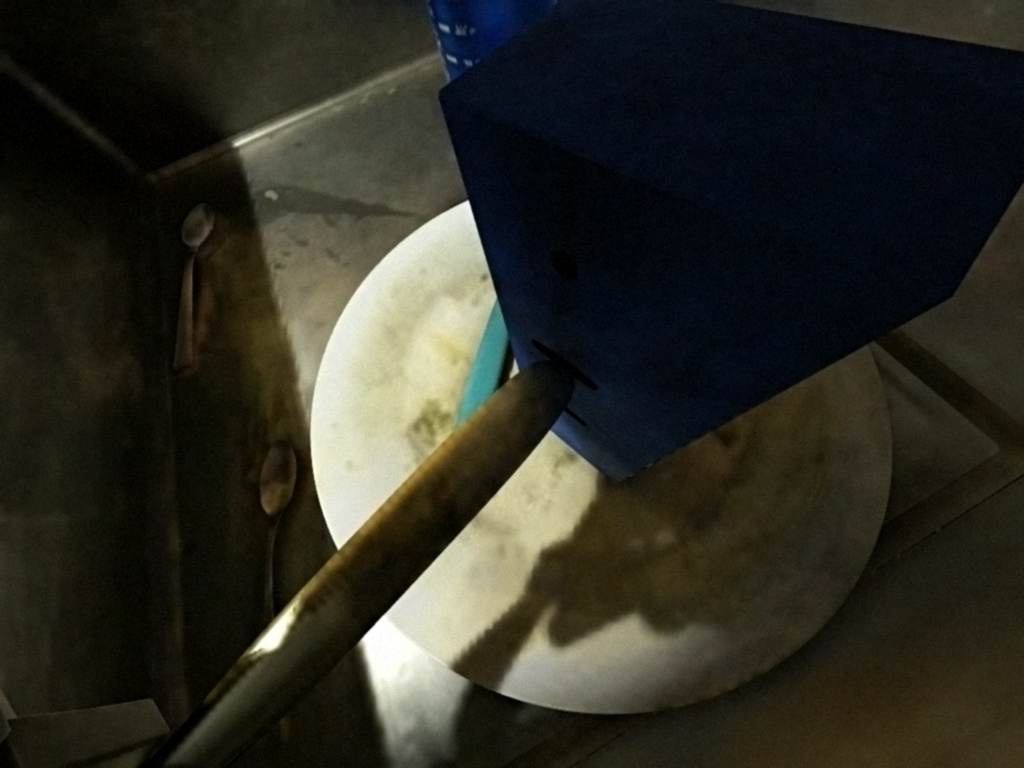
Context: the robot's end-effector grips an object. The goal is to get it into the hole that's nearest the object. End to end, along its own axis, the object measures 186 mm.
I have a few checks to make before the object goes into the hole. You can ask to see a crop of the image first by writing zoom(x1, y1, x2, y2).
zoom(350, 300, 660, 610)
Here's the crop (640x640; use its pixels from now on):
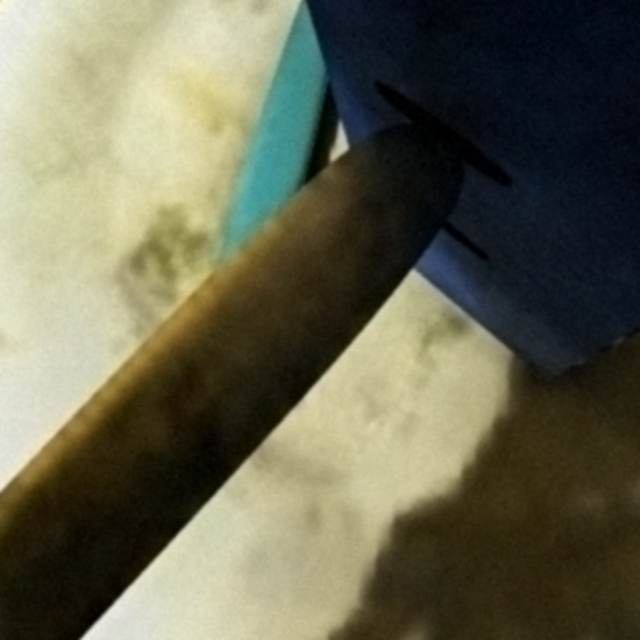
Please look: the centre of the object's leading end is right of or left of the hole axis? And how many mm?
Right, 0.5 mm
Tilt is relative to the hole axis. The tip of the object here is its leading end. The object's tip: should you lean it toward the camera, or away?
toward
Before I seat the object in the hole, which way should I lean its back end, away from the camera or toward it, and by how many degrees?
Away from the camera, by 6 degrees.
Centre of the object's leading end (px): (440, 138)
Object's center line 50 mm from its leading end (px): (120, 471)
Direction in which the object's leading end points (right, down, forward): [0.68, -0.67, 0.29]
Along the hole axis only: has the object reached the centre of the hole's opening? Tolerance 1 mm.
Yes
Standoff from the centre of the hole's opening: 0.6 mm
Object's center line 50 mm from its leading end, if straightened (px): (136, 467)
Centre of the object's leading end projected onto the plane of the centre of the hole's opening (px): (443, 134)
